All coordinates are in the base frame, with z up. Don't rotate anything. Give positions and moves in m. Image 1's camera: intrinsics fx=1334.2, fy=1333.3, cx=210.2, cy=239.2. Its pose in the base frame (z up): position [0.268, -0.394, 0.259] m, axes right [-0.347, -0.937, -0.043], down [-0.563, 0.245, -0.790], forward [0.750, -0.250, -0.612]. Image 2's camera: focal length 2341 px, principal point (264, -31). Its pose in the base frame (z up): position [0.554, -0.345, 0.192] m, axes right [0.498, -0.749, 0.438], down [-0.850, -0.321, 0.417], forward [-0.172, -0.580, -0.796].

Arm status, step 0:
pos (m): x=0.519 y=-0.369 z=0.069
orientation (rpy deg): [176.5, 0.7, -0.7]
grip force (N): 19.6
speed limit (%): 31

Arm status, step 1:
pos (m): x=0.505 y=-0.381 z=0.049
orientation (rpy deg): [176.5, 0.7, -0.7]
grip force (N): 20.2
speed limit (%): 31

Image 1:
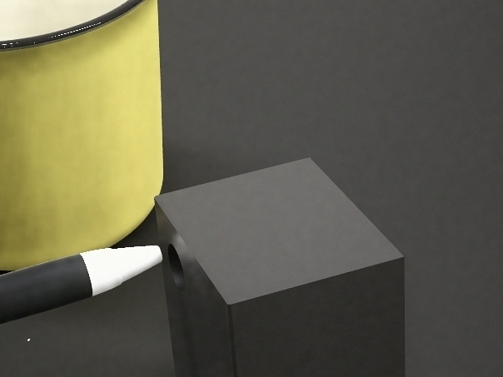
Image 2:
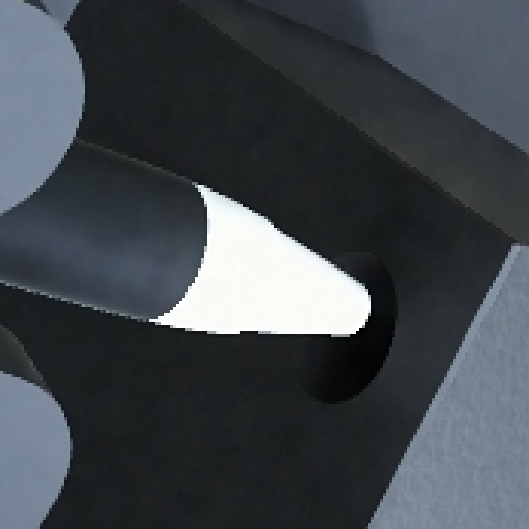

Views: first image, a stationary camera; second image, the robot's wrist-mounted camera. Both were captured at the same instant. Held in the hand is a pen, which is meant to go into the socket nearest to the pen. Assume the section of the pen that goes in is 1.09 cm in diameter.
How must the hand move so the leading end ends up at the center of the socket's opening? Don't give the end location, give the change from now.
x=-0.003 y=-0.003 z=-0.003

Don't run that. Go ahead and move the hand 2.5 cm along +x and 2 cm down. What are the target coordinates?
x=0.530 y=-0.381 z=0.029
